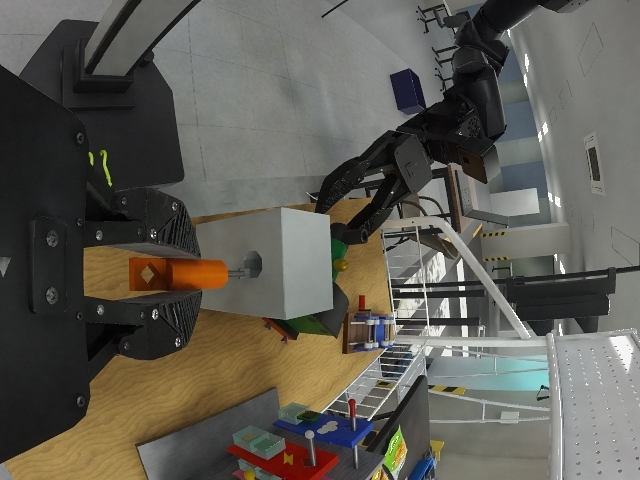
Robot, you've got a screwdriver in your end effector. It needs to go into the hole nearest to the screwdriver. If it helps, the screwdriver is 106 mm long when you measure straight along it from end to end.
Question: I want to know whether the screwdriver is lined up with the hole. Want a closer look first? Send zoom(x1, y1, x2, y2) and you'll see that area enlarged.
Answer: zoom(140, 200, 260, 320)
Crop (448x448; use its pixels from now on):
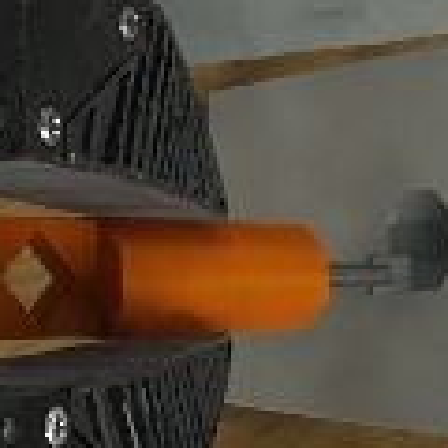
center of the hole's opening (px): (421,240)
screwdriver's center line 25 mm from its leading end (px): (330,275)
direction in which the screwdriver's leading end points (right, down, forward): [0.43, 0.07, 0.90]
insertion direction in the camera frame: [0.59, 0.04, 0.81]
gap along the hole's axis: 0.0017 m
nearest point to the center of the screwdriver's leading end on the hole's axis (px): (415,240)
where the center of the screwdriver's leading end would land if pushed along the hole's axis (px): (415,274)
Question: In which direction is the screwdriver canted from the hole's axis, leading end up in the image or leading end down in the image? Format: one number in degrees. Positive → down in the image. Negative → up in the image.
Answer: 1
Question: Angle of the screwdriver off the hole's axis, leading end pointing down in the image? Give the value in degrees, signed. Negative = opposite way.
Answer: 1
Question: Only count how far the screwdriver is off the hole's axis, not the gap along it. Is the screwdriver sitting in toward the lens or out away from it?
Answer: out
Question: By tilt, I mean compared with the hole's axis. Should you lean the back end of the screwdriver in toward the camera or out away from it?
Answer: away
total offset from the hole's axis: 0.0074 m
